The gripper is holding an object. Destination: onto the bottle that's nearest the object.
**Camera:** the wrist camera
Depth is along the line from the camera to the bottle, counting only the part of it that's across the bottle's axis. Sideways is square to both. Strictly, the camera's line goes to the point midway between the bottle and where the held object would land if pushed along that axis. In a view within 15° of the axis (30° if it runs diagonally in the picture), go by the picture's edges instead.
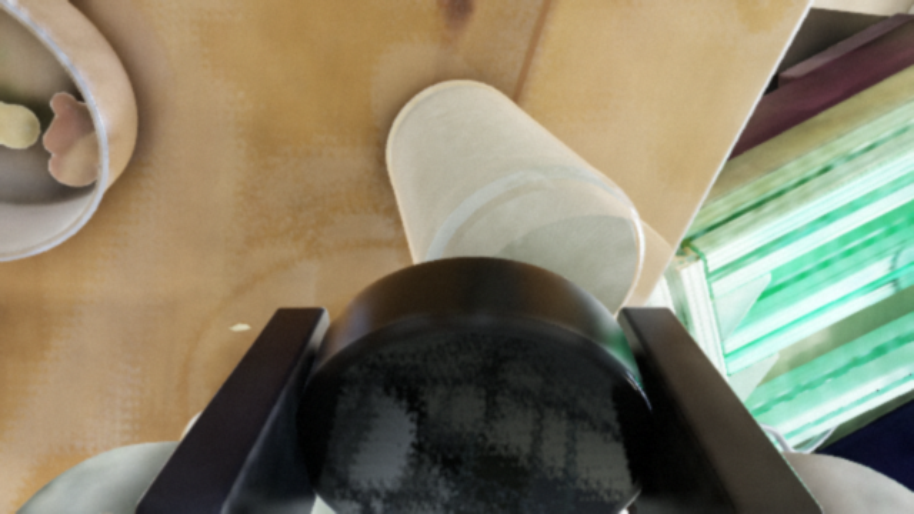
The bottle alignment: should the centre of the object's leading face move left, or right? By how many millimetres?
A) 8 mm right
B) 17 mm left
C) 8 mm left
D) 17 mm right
D
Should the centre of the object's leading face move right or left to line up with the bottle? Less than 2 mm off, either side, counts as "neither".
Right
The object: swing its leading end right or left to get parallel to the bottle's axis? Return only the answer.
Left
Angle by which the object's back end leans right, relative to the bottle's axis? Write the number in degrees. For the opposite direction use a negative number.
-13
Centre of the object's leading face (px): x=473, y=389
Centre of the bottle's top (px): x=541, y=283
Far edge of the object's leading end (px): x=523, y=481
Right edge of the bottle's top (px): x=635, y=239
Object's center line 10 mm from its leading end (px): x=473, y=447
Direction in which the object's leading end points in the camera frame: [0.03, -0.51, 0.86]
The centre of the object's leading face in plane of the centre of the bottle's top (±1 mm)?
No
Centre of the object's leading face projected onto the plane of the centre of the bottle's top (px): x=445, y=304
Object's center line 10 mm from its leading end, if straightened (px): x=491, y=445
